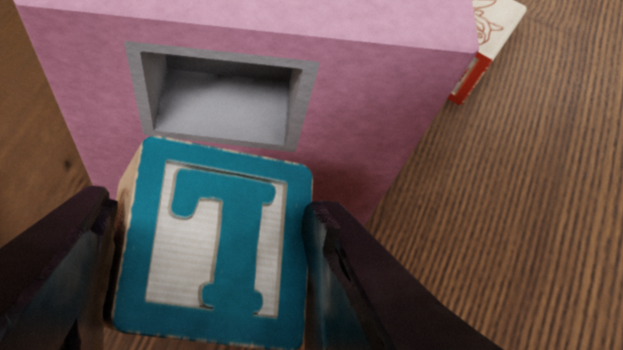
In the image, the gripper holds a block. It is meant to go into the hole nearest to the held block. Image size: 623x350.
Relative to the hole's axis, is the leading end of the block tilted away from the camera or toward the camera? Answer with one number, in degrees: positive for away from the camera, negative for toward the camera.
-11

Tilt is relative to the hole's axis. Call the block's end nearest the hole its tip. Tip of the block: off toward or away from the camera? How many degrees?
Toward, 11°

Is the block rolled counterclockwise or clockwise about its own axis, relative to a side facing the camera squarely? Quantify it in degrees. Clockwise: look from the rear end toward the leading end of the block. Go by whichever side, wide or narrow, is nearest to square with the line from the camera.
clockwise, 13 deg

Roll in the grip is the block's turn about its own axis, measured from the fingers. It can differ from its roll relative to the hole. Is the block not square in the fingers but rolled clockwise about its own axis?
yes

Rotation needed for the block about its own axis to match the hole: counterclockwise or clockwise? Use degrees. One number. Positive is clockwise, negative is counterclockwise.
-17

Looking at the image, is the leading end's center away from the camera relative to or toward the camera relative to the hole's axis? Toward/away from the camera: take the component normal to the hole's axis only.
toward

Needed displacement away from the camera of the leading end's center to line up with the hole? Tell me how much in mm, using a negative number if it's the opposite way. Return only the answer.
3.9

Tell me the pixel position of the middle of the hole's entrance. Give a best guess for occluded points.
(219, 103)

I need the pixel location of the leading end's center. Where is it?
(208, 168)

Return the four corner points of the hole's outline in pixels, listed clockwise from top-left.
(139, 51), (303, 68), (285, 145), (153, 130)

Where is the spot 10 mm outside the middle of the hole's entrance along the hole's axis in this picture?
(213, 144)

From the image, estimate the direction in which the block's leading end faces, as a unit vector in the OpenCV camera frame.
[0.11, -0.93, 0.36]

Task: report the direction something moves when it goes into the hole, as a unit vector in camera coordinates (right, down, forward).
[0.12, -0.84, 0.53]

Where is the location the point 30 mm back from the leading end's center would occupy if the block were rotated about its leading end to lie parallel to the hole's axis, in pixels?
(184, 333)

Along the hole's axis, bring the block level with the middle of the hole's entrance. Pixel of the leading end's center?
(220, 93)

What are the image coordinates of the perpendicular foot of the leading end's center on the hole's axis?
(208, 177)
